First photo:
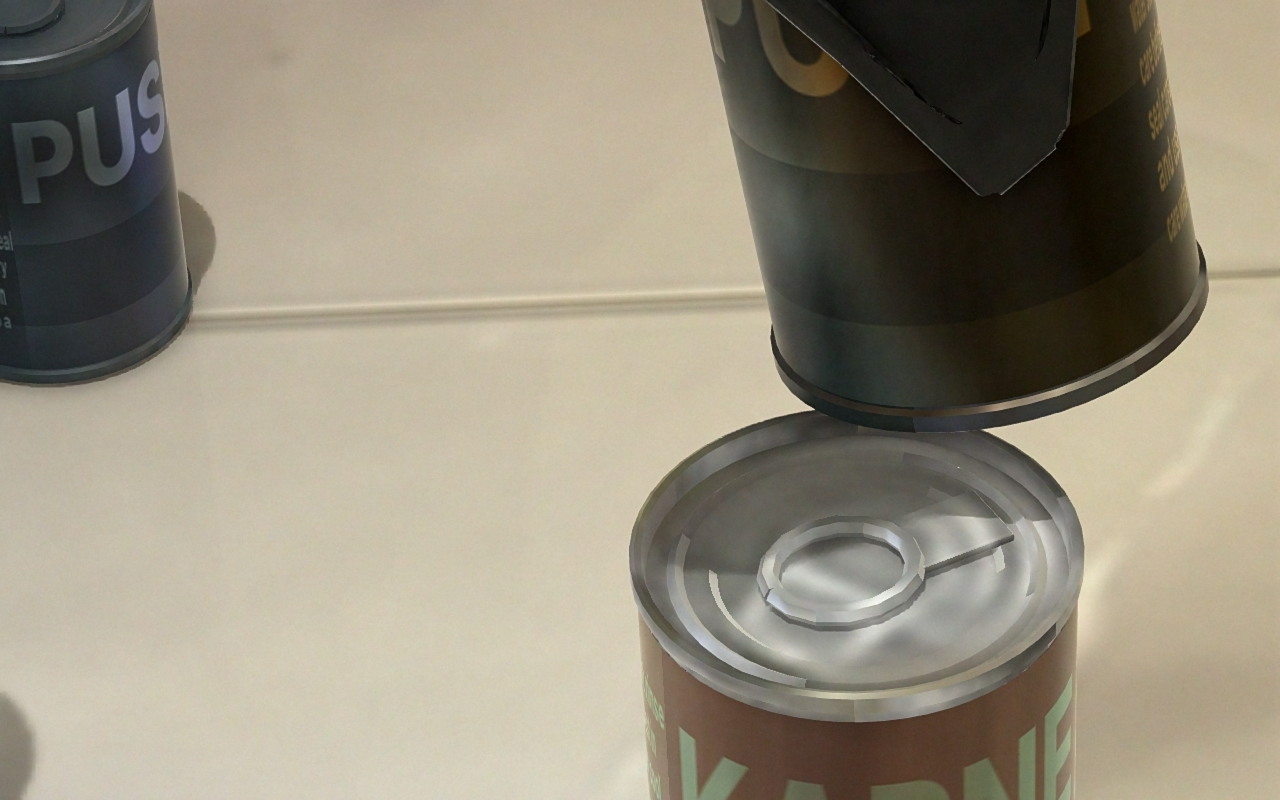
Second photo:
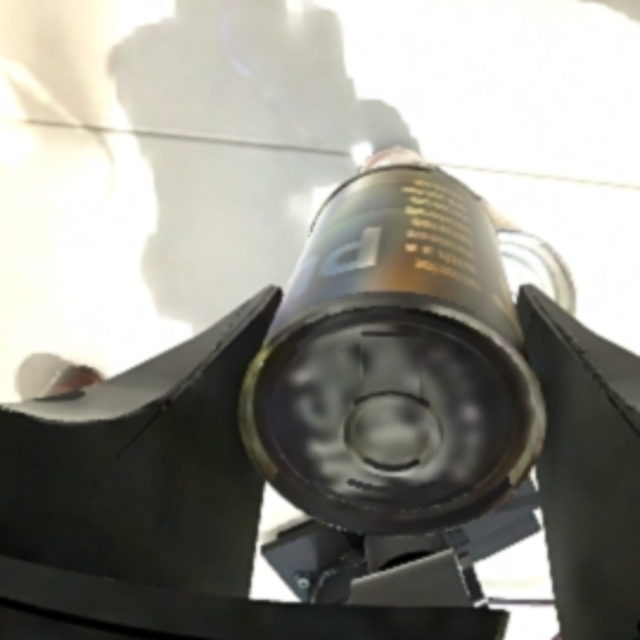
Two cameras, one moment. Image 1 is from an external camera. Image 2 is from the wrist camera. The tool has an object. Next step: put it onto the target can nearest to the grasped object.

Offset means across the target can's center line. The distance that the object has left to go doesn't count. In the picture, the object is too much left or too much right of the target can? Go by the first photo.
Too much right

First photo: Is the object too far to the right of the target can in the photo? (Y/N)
Y

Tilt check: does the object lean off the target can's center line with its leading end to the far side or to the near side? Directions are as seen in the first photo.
Near side

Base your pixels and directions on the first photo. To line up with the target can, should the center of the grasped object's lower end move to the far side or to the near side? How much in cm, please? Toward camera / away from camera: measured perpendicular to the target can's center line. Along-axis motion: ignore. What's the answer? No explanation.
3.30 cm to the near side

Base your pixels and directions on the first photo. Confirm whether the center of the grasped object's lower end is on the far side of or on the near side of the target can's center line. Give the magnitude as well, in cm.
3.30 cm to the far side

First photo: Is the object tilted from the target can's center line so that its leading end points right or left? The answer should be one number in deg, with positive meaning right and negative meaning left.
10
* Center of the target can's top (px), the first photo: (856, 545)
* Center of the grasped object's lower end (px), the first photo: (990, 317)
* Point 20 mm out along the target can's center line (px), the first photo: (853, 412)
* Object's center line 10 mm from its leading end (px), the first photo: (976, 246)
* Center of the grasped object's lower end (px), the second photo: (403, 256)
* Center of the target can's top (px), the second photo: (496, 313)
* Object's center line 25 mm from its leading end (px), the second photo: (401, 297)
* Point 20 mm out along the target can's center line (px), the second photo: (515, 337)
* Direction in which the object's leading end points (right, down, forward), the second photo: [-0.01, -0.31, 0.95]
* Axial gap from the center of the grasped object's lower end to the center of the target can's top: 0.83 cm
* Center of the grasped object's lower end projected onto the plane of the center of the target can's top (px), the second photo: (399, 248)
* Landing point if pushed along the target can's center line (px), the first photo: (990, 371)
